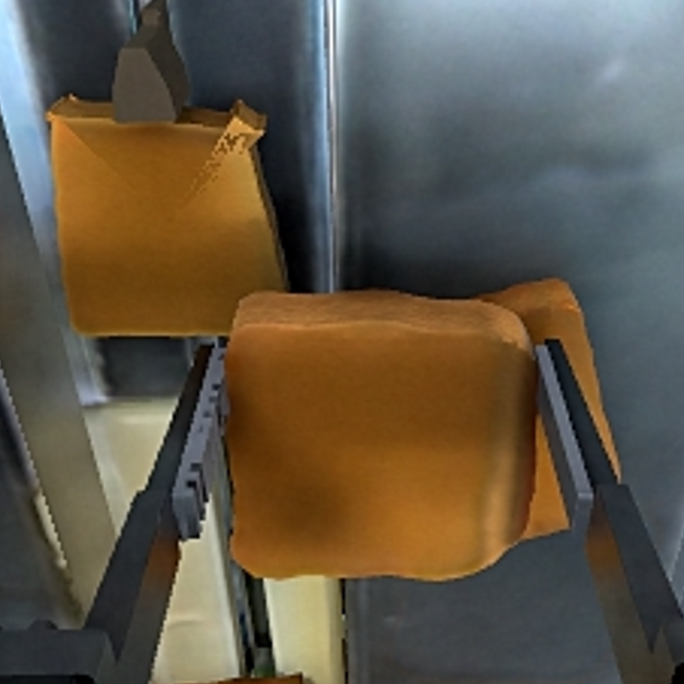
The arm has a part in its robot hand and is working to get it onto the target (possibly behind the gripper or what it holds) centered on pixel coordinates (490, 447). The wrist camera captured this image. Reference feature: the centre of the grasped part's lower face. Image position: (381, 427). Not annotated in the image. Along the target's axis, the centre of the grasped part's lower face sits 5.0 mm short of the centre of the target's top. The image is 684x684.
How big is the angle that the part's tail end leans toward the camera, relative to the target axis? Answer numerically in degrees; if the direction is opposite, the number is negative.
0
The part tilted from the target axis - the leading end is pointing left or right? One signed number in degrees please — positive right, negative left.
2
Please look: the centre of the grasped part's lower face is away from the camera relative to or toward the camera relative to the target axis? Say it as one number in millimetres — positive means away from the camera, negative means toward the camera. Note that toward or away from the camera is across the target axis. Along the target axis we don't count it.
-19.4
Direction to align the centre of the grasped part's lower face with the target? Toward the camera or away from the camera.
Away
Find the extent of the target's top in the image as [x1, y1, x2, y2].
[325, 297, 629, 568]
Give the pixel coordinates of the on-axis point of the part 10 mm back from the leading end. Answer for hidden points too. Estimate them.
(382, 457)
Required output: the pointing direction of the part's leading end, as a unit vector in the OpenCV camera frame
[-0.02, -0.48, 0.88]
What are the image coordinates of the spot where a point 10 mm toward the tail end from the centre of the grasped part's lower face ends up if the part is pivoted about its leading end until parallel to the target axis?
(383, 457)
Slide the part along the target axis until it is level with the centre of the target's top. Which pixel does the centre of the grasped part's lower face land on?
(380, 413)
